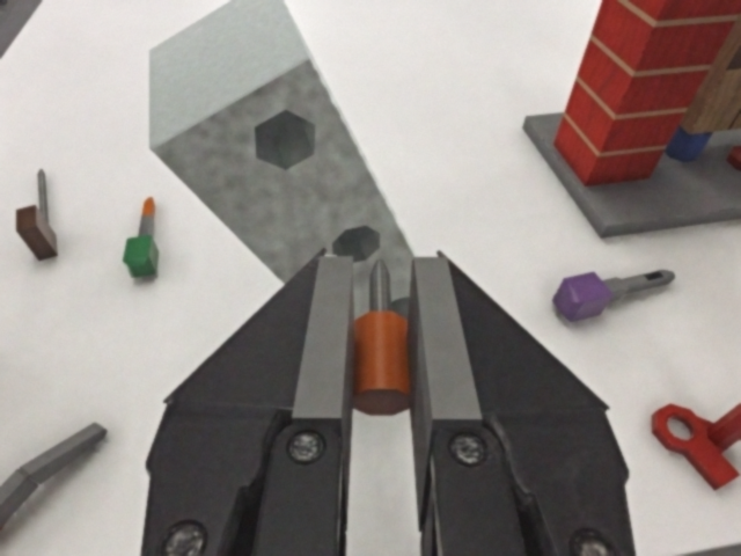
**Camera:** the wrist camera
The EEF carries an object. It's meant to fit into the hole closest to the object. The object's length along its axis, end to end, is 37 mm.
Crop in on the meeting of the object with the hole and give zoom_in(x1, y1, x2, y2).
zoom_in(160, 100, 520, 460)
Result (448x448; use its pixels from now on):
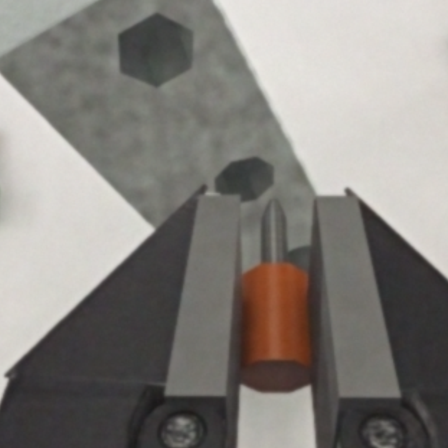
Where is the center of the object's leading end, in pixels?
(273, 200)
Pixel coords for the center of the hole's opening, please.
(244, 181)
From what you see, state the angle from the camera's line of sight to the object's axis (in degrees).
49
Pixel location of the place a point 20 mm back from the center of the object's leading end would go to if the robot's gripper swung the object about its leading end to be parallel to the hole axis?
(307, 281)
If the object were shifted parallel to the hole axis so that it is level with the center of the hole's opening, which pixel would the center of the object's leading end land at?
(254, 156)
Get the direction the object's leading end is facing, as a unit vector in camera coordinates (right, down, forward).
[0.00, -0.77, 0.64]
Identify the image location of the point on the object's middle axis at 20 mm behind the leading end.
(274, 286)
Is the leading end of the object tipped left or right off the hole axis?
right
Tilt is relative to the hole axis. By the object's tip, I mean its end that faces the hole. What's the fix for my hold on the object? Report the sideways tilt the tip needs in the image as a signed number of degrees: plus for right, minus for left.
-16°
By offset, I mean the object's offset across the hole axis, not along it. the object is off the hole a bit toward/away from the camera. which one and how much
toward, 6.0 mm
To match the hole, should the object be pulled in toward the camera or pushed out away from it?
Pushed out
